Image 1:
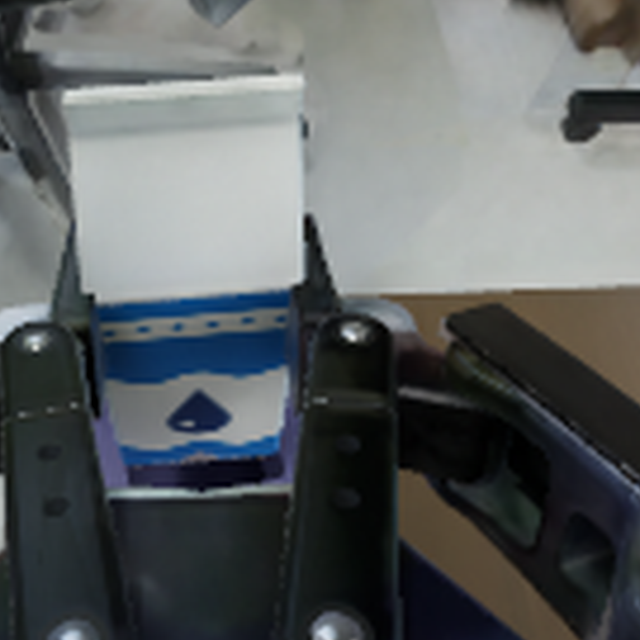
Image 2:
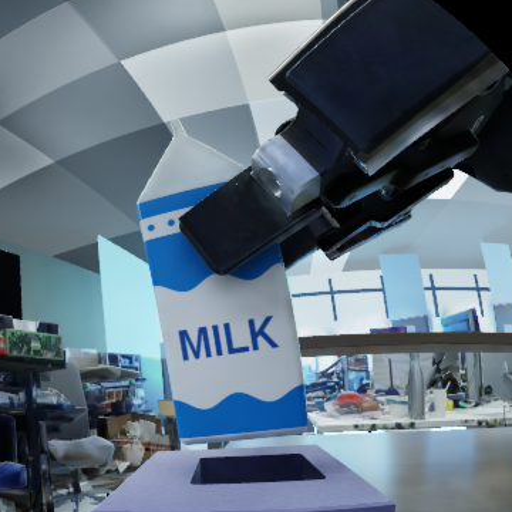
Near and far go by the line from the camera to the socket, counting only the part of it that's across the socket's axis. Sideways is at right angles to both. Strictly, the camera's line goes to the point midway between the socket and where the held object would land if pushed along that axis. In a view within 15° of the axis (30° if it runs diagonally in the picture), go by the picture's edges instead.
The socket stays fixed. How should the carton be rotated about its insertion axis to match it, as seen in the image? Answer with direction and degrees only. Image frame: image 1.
counterclockwise 8 degrees

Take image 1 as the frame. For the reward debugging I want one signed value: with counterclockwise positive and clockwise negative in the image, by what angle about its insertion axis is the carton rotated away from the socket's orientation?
-8°

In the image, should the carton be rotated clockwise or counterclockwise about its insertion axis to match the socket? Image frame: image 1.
counterclockwise

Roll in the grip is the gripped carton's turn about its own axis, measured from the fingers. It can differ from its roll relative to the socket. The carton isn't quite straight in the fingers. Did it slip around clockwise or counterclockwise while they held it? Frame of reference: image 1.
It slipped around counterclockwise, 3 degrees.

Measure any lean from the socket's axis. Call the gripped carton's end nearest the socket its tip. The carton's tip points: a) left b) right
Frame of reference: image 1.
b

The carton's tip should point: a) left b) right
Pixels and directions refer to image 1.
a

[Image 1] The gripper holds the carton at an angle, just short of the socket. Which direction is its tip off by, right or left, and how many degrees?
Right, 4 degrees

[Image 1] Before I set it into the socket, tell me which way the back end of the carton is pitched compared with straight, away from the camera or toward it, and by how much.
Away from the camera by 3°

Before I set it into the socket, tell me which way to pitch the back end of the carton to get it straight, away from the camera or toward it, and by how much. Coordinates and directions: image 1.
Toward the camera by 3°

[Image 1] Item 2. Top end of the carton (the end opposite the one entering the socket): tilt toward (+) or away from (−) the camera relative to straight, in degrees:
-3°

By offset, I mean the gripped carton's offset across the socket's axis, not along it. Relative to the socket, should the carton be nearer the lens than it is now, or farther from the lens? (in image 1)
Nearer

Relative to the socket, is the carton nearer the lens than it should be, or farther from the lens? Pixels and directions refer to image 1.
Farther
